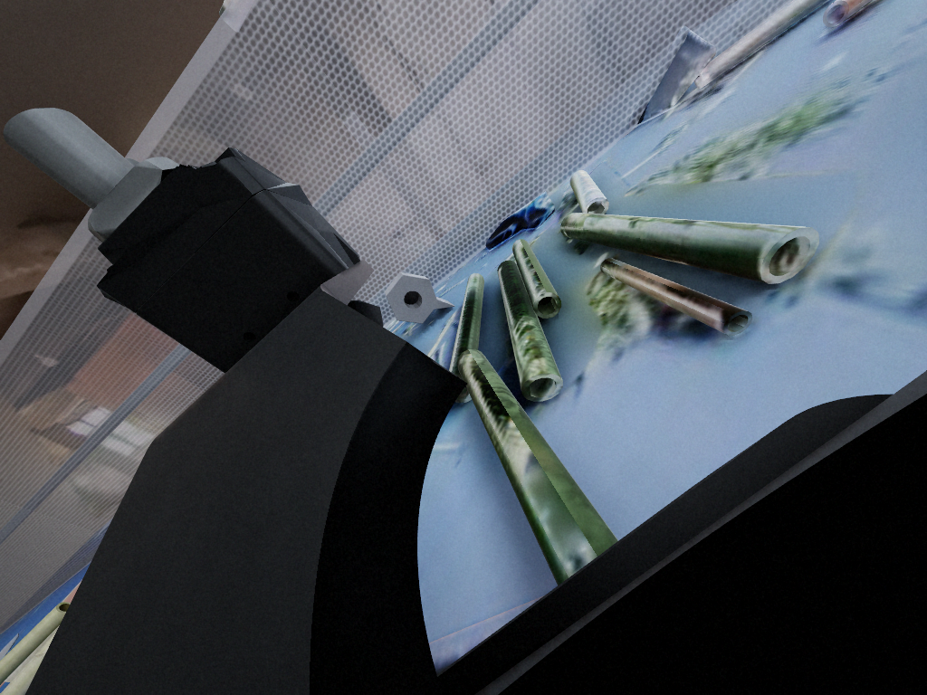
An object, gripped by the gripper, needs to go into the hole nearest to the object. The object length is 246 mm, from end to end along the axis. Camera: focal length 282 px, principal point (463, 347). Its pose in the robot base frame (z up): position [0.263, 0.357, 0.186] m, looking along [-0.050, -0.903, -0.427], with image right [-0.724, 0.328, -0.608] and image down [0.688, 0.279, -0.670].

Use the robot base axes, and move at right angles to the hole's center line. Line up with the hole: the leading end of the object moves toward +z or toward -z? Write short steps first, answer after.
Move to the right ≈ -17.8 mm, along [-0.77, 0.04, -0.63]
Move toward the bottom of the picture ≈ -15.1 mm, along [0.63, -0.03, -0.77]
z: -17.8 × -0.63 + -15.1 × -0.77 = 22.8 mm
=> +z
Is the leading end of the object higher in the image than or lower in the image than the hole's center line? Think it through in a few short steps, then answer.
Leading end at (471, 363), hole at (413, 300)
Gap along the axis ≈ 229.6 mm
Pushed straight in, it lands at (425, 309)
Its miss has a component of 9.8 px toward the bottom of the picture
Scale that way ≈ 0.65 px/mm
Offset = 9.8 / 0.65 = 15.1 mm
=> lower
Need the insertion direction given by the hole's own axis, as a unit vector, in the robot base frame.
[-0.05, -1.00, 0.00]
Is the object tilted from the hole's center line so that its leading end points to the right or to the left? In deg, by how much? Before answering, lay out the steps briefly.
Leading end at (471, 363)
50 mm back along its center line: (490, 394)
If it were straight, that would be at (495, 390)
The difference has a component of 4.9 px to the left
At about 1.42 px/mm, that's 4.9 / 1.42 = 3.5 mm
Its rear end leans asin(3.5 / 50) = 4° that way, so its leading end points to the right
=> 4° right
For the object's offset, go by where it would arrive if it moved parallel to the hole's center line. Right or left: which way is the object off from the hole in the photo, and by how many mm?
Right, 17.8 mm
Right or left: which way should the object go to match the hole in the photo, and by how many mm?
Left, 17.8 mm
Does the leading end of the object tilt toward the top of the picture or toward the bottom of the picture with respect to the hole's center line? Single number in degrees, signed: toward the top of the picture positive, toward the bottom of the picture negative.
3
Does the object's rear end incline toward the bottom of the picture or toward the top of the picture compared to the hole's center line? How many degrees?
3° down
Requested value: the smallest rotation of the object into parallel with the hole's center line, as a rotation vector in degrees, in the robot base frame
[0, 0, 5]
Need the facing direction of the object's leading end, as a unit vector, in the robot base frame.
[-0.14, -0.99, 0.00]
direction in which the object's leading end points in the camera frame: [-0.22, -0.37, 0.90]
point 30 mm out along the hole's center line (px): (415, 303)
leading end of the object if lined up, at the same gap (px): (450, 347)
